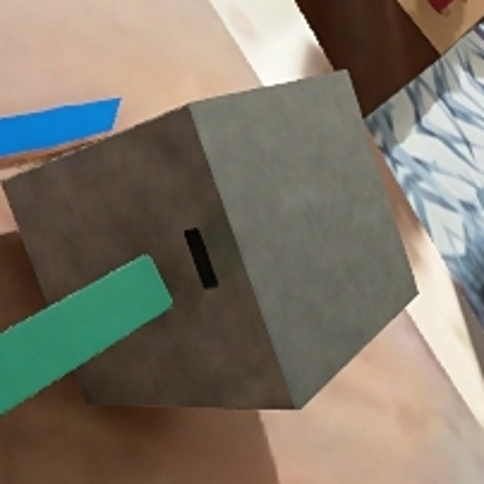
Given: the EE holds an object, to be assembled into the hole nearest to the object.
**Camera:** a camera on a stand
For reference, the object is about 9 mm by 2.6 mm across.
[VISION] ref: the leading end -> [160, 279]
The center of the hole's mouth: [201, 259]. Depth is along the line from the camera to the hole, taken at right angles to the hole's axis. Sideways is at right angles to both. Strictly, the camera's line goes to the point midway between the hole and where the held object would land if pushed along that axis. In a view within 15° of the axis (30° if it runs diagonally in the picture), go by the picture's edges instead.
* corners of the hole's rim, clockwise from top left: [182, 230], [198, 227], [219, 287], [204, 289]
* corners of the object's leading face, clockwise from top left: [142, 255], [149, 251], [179, 303], [172, 305]
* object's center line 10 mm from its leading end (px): [99, 315]
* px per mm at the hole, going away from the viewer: 4.0
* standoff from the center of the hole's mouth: 6.4 mm
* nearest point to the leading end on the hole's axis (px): [169, 275]
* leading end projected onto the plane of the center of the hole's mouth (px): [192, 263]
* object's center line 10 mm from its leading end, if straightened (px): [102, 308]
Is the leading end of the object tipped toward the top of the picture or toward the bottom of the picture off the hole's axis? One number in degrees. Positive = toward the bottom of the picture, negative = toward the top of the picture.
-4
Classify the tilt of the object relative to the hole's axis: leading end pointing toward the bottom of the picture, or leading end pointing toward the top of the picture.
up
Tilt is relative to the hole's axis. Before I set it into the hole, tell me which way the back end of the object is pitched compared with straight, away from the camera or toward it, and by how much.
Away from the camera by 10°
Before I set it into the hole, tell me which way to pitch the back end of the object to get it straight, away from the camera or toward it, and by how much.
Toward the camera by 10°
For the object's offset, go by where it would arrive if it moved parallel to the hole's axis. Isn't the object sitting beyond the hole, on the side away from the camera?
Yes
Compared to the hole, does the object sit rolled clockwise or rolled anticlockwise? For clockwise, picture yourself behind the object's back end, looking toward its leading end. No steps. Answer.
anticlockwise
